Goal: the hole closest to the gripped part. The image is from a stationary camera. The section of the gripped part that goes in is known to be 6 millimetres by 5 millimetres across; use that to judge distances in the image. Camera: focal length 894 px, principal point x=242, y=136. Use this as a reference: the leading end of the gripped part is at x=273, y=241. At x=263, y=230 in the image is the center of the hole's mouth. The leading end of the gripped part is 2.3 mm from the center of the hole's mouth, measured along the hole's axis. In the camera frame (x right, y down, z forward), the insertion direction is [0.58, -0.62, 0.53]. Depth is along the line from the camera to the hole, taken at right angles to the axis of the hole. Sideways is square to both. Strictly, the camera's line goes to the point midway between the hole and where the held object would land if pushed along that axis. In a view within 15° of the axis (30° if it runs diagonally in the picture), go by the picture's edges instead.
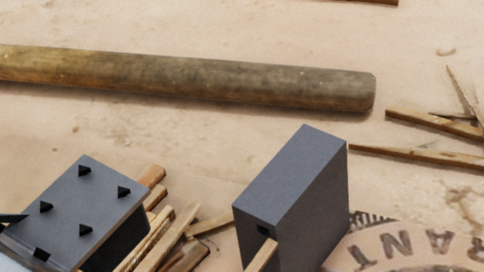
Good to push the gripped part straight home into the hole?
No. Swing the gripped part's rear end 5 degrees to the left and 11 degrees toward the viewer, pivoting on its leading end. Turn it 8 degrees anticlockwise, as seen from its rear end. Shift the gripped part 0.006 m to the left and 0.002 m away from the viewer. Then push it straight in.

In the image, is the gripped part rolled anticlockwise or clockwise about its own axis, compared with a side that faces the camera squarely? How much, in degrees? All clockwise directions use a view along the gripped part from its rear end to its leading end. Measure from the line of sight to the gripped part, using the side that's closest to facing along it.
Hard to tell from this view: probably between 9 degrees clockwise and 24 degrees anticlockwise. I'd look again from closer, or from another side.
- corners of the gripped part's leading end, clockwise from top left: x=268, y=236, x=277, y=242, x=278, y=246, x=268, y=241
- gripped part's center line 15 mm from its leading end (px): x=253, y=270
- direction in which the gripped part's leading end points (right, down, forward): [0.56, -0.74, 0.37]
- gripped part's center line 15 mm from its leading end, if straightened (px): x=252, y=266
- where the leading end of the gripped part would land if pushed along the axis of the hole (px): x=276, y=238
